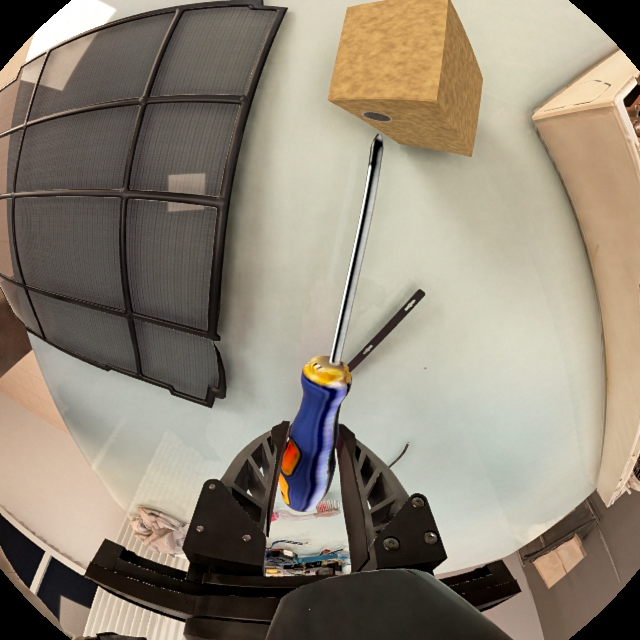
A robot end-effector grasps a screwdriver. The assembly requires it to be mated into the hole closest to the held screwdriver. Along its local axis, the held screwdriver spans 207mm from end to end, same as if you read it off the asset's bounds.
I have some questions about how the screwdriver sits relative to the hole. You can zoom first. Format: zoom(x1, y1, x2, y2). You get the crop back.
zoom(340, 90, 440, 190)
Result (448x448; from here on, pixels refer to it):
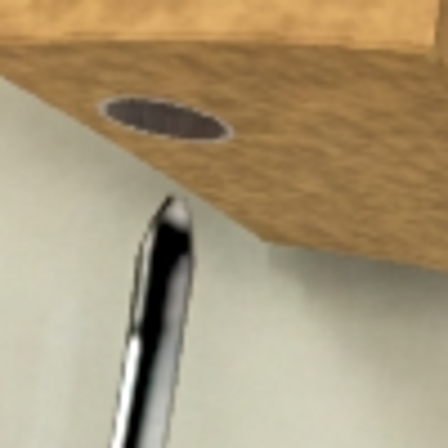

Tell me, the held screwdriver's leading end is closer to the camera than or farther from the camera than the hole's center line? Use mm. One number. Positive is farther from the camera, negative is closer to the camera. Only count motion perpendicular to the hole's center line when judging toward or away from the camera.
0

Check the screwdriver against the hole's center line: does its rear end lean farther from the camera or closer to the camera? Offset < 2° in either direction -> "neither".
closer

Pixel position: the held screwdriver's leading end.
(176, 197)

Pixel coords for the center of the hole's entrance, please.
(166, 120)

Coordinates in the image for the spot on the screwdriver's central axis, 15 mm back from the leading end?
(148, 353)

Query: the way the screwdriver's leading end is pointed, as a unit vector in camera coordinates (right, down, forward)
[0.17, -0.93, -0.33]

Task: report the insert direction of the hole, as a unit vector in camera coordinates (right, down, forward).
[0.17, -0.88, -0.44]

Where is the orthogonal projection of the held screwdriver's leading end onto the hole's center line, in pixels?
(152, 193)

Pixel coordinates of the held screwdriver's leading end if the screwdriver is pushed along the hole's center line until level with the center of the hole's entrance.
(190, 124)

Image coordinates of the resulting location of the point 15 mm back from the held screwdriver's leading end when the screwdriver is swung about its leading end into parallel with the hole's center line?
(146, 356)
